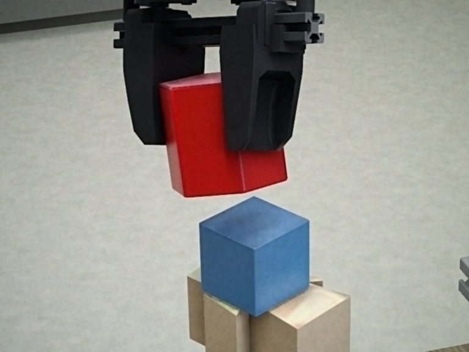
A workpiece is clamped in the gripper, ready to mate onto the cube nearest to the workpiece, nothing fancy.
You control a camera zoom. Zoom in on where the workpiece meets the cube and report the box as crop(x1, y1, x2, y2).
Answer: crop(140, 40, 430, 330)
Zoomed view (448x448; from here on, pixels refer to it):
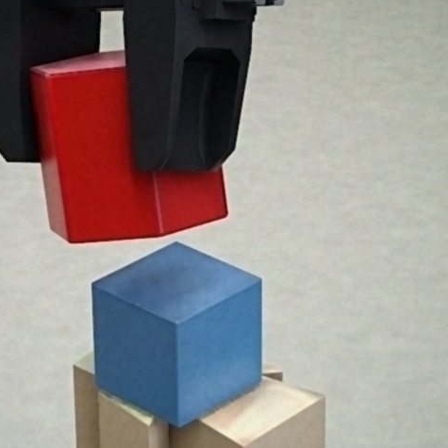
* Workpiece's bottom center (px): [138, 224]
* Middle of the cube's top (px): [176, 279]
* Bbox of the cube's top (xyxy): [88, 239, 264, 323]
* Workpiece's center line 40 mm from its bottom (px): [116, 60]
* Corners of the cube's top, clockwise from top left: [88, 282], [176, 239], [264, 277], [176, 323]
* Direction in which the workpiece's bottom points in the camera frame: [0.13, 0.98, 0.16]

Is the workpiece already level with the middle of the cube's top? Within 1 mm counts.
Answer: No
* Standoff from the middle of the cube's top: 17 mm
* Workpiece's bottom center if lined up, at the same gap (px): [175, 219]
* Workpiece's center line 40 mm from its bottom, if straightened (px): [133, 72]
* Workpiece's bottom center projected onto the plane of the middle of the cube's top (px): [140, 285]

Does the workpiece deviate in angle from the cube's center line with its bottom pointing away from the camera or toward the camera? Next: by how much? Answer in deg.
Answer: Toward, 17°

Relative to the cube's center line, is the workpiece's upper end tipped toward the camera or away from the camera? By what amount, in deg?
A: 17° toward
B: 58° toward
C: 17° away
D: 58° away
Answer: C

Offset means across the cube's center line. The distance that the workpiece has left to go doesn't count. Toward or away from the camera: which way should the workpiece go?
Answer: Away from the camera

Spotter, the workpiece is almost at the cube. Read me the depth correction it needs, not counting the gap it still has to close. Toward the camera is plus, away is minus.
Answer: -2 mm

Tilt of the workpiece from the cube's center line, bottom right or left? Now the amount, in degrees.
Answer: Right, 6°
